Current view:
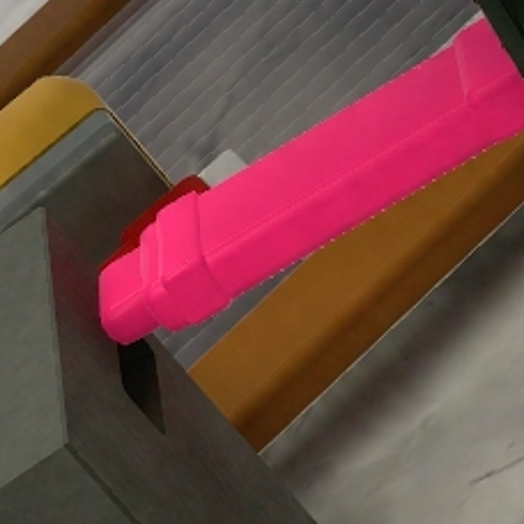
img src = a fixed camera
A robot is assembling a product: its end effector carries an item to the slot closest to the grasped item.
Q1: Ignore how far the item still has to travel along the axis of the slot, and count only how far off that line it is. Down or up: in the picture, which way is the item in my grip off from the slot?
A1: up

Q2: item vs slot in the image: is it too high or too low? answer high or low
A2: high

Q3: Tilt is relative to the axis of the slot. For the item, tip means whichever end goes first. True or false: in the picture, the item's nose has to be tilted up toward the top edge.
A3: False

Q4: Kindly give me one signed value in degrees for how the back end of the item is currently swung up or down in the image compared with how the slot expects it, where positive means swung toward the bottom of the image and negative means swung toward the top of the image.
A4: +4°

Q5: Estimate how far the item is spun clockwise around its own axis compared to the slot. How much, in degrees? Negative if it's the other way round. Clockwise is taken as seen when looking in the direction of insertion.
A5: 5

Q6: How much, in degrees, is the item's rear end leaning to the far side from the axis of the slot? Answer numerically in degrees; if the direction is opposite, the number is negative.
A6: 1

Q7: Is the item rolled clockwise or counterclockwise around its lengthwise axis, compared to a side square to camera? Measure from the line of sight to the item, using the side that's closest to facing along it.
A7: Counterclockwise

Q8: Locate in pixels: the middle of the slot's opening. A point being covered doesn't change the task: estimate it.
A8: [138, 369]

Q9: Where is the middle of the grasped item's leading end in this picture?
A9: [105, 312]

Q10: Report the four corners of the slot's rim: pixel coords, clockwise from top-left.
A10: [111, 302], [154, 350], [166, 439], [122, 389]

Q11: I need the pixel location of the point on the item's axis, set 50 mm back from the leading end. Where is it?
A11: [388, 144]

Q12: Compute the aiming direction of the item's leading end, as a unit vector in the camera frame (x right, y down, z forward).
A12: [-0.84, 0.50, 0.19]

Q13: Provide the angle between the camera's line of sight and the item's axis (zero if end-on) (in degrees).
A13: 77°

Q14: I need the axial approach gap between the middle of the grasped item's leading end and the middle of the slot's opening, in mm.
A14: 1.1 mm

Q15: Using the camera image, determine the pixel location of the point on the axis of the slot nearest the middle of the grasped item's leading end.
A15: [144, 365]

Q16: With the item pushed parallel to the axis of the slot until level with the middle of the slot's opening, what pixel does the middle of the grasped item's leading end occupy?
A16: [99, 316]
